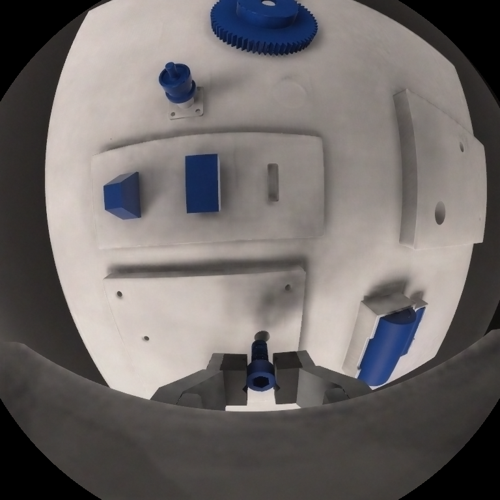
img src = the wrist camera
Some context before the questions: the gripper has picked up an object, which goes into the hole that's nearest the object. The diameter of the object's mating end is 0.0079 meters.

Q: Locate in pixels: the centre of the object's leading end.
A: (259, 345)

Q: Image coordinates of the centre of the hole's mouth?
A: (262, 337)

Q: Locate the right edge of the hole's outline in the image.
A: (270, 335)

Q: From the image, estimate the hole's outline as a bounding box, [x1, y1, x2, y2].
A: [254, 331, 270, 342]

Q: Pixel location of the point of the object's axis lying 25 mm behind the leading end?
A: (260, 377)

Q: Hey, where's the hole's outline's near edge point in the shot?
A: (261, 331)

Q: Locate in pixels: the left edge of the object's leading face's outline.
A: (251, 346)

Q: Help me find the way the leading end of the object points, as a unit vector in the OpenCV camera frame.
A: [0.02, -0.12, 0.99]

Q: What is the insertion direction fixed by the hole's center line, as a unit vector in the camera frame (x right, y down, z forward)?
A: [-0.10, -0.25, 0.96]

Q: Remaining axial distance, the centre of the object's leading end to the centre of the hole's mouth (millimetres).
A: 9.2 mm

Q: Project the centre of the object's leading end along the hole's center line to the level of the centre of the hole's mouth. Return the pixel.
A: (257, 334)

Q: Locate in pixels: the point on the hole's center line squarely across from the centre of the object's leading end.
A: (264, 347)

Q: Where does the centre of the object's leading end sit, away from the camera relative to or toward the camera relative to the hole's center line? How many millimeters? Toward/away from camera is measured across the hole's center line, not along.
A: Toward, 2.7 mm

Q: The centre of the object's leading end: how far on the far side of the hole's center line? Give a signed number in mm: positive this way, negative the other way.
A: -2.7

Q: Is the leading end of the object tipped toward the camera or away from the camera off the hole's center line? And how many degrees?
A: Away, 9°

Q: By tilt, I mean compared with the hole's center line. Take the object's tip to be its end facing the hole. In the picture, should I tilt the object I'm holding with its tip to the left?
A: Yes
